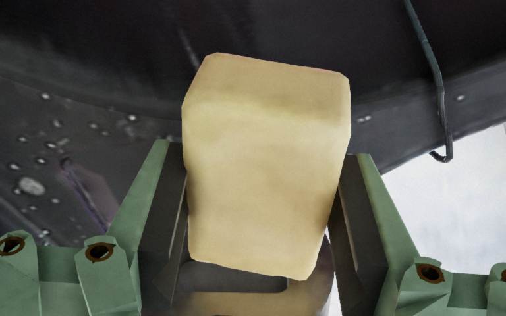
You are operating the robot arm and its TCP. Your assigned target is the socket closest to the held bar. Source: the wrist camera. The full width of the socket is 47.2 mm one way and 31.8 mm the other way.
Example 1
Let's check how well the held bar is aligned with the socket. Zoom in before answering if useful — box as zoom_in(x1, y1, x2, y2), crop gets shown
zoom_in(150, 6, 460, 316)
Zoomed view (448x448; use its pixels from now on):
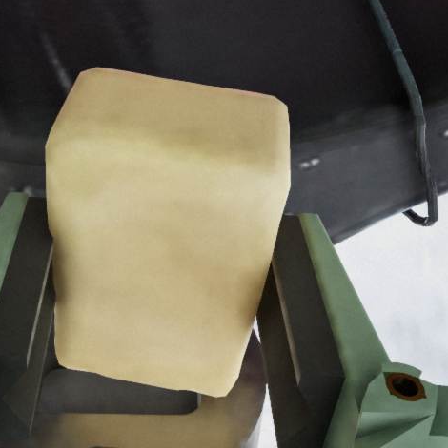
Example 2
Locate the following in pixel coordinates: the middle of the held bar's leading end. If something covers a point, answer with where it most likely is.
[150, 344]
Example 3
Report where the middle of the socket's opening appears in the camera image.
[113, 363]
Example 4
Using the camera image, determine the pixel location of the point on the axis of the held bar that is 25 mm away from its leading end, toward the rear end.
[158, 278]
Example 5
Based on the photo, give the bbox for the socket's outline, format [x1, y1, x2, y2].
[17, 318, 202, 415]
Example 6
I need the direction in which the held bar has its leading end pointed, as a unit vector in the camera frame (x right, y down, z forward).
[-0.08, 0.75, 0.66]
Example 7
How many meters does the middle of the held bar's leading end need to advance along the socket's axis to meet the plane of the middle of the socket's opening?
0.0089 m
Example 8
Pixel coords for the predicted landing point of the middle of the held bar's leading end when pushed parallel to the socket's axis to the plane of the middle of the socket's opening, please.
[150, 365]
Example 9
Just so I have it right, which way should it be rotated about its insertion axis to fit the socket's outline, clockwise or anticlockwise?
Anticlockwise
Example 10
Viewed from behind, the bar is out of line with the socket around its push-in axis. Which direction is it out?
Clockwise
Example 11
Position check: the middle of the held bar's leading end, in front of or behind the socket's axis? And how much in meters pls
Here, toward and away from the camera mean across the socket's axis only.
0.0014 m in front
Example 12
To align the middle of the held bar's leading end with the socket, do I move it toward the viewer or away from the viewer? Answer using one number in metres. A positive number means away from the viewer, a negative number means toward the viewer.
0.0014
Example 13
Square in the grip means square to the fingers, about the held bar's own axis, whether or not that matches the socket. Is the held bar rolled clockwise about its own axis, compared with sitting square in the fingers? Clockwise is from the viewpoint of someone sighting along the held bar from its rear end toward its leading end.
yes
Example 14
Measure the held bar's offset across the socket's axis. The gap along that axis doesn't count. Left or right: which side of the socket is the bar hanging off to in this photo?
right
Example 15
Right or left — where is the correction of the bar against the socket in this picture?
Left
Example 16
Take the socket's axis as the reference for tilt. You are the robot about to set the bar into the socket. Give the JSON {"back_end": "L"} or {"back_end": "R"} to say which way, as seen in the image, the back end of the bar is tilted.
{"back_end": "R"}
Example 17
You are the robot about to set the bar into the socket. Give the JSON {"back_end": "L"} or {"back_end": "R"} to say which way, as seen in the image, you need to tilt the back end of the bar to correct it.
{"back_end": "L"}
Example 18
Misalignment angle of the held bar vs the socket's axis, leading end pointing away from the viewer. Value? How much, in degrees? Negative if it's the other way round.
1
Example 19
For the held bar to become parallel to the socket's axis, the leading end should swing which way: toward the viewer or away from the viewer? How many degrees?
1° toward
